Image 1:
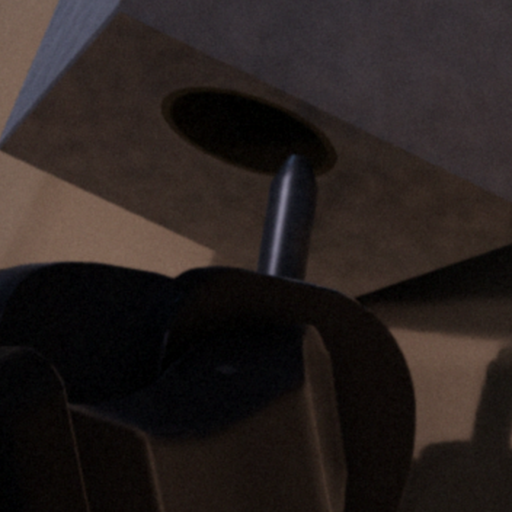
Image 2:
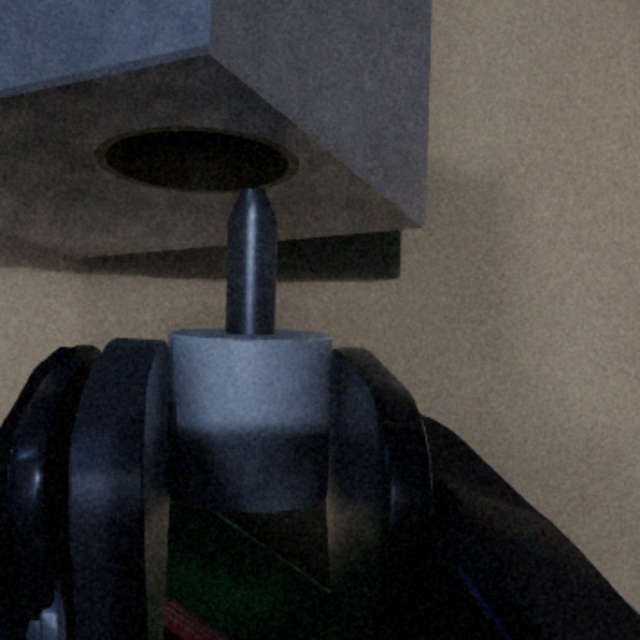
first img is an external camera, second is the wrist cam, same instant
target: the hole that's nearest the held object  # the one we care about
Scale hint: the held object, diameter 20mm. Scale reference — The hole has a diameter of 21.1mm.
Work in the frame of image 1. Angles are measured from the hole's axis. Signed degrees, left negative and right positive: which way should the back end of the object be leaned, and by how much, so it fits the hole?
-9°
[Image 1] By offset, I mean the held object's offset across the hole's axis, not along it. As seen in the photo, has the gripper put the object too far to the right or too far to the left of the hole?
It has put it too far to the right.
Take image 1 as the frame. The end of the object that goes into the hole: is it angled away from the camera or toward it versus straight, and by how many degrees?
Toward the camera, 8°
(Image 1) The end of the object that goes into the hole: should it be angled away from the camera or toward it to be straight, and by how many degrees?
Away from the camera, 8°
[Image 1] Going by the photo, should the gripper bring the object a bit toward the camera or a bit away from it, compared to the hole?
A bit away from the camera, 2.1 mm.
